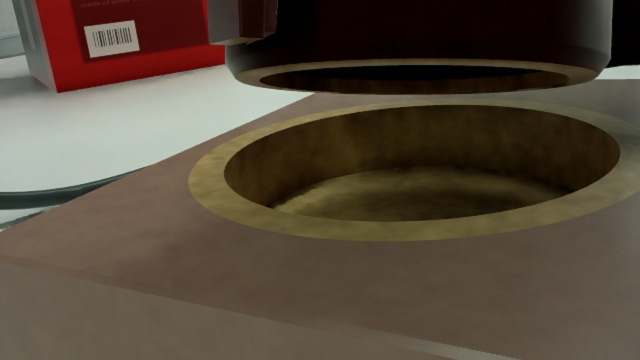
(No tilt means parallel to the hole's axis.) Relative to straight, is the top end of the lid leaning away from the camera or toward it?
It leans 16 degrees away from the camera.
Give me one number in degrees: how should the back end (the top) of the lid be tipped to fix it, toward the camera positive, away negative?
+16°
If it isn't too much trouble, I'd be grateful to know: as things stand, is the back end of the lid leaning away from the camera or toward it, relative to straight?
Away
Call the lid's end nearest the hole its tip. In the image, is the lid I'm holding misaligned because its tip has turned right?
No
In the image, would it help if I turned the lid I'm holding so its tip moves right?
Yes
